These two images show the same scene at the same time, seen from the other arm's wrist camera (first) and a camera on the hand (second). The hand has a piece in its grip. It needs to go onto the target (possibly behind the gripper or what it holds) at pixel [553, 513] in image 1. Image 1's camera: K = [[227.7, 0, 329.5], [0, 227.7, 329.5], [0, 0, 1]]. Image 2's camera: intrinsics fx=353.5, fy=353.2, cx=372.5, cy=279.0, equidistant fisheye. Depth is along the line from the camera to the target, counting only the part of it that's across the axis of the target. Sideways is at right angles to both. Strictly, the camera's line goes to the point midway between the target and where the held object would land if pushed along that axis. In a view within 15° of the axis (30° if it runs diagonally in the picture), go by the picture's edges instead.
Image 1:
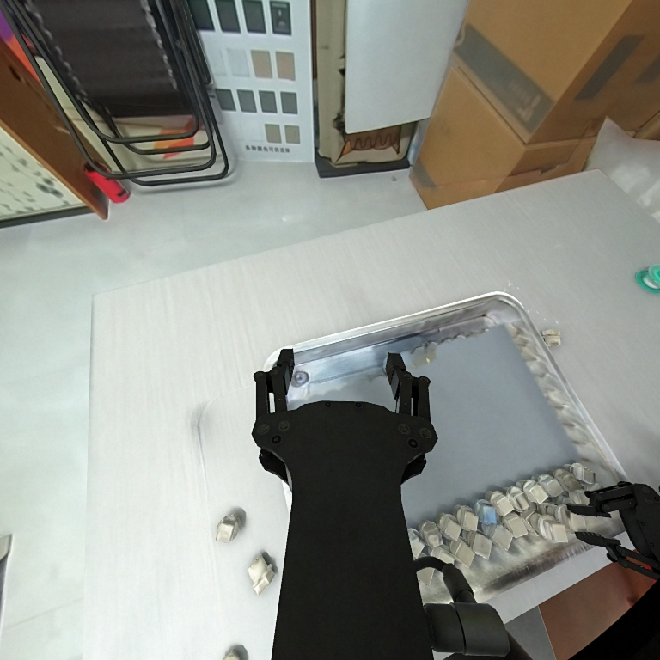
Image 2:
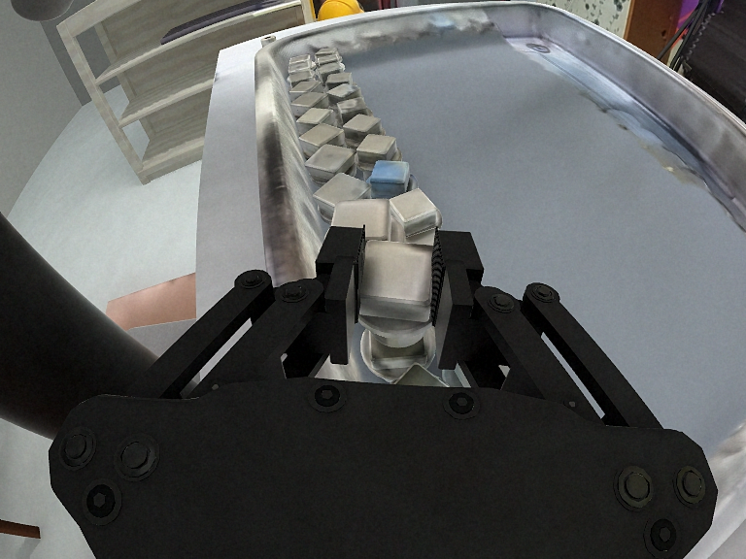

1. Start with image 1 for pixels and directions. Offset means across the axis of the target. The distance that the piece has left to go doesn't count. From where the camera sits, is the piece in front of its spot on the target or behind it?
in front
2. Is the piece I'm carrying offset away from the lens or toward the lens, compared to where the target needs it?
It's offset toward the lens.
